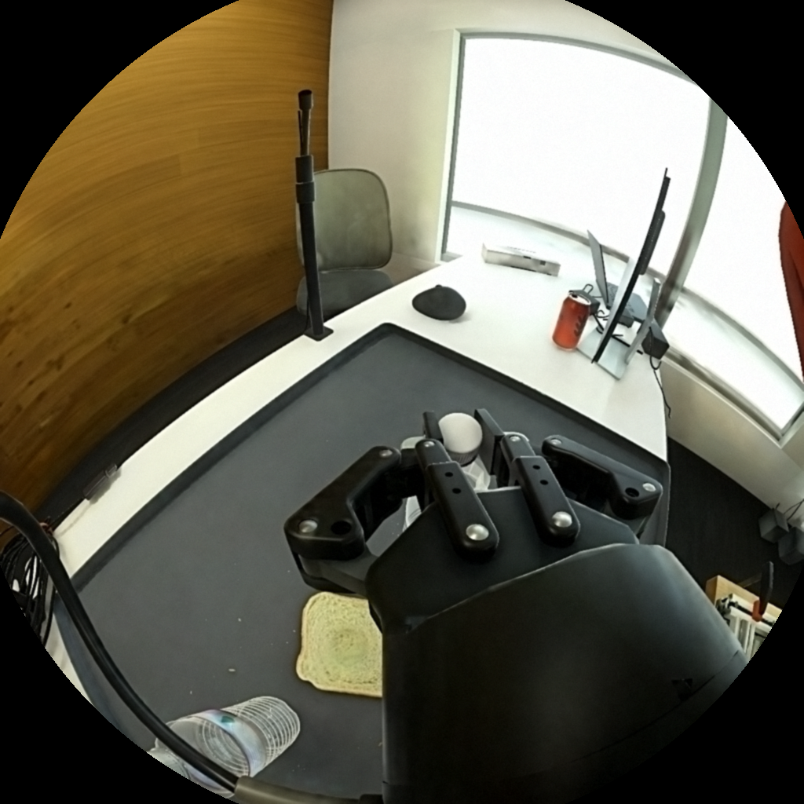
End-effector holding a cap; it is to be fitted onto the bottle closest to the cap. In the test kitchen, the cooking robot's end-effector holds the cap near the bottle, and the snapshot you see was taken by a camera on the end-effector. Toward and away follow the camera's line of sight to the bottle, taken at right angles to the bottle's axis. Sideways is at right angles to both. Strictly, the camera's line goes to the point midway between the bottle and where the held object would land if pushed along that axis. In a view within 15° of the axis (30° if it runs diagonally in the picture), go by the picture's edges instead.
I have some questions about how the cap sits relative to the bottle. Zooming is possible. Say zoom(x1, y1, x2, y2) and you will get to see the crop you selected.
zoom(400, 400, 530, 530)
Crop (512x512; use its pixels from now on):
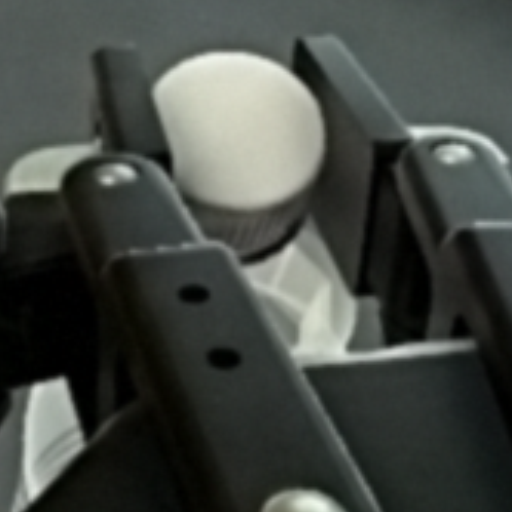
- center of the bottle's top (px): [262, 297]
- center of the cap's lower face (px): [218, 185]
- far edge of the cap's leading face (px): [246, 111]
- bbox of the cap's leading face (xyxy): [125, 105, 311, 270]
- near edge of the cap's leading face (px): [188, 264]
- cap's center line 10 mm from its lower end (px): [229, 150]
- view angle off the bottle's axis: 33 deg
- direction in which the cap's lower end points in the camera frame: [0.01, 0.60, 0.80]
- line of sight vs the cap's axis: 30 deg
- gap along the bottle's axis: 4.9 mm
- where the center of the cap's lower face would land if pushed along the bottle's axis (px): [212, 204]

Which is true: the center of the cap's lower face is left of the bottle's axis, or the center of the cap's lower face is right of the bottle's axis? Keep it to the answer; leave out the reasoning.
left

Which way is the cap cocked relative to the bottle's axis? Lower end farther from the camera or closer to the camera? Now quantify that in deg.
8 deg farther

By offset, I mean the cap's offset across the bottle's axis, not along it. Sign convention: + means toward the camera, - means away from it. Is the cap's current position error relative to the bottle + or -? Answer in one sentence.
The error is -.
